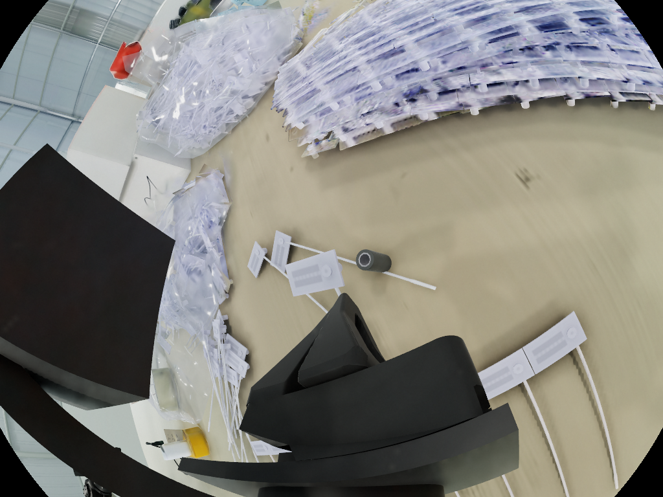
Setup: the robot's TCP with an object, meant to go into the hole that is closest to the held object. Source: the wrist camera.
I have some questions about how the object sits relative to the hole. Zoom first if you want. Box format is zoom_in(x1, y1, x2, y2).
zoom_in(290, 220, 390, 320)
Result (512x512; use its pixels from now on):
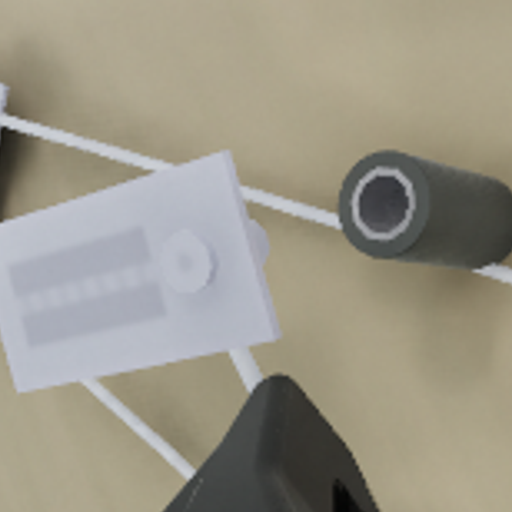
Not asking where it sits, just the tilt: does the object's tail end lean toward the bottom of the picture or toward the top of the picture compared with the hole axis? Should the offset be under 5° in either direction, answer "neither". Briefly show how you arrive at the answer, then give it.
Leading end at (246, 244)
10 mm back along its center line: (195, 259)
If it were straight, that would be at (191, 237)
The difference has a component of 21.6 px toward the bottom of the picture
At about 9.38 px/mm, that's 21.6 / 9.38 = 2.3 mm
Its tail end leans asin(2.3 / 10) = 13° that way, so its leading end points toward the top of the picture
Answer: Down
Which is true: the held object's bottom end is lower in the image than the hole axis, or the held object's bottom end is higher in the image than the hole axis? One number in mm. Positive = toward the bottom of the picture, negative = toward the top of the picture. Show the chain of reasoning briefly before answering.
Leading end at (246, 244), hole at (382, 203)
Gap along the axis ≈ 29.8 mm
Pushed straight in, it lands at (381, 262)
Its miss has a component of 58.1 px toward the bottom of the picture
Scale that way ≈ 7.64 px/mm
Offset = 58.1 / 7.64 = 7.6 mm
Answer: 7.6
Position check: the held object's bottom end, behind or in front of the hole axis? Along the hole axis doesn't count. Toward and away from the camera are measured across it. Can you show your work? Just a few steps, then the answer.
Leading end at (246, 244), hole at (382, 203)
Gap along the axis ≈ 29.8 mm
Pushed straight in, it lands at (381, 262)
Its miss has a component of 8.4 px toward the viewer
Scale that way ≈ 6.53 px/mm
Offset = 8.4 / 6.53 = 1.3 mm
Answer: In front
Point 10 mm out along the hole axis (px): (342, 195)
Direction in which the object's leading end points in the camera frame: [0.56, -0.10, 0.82]
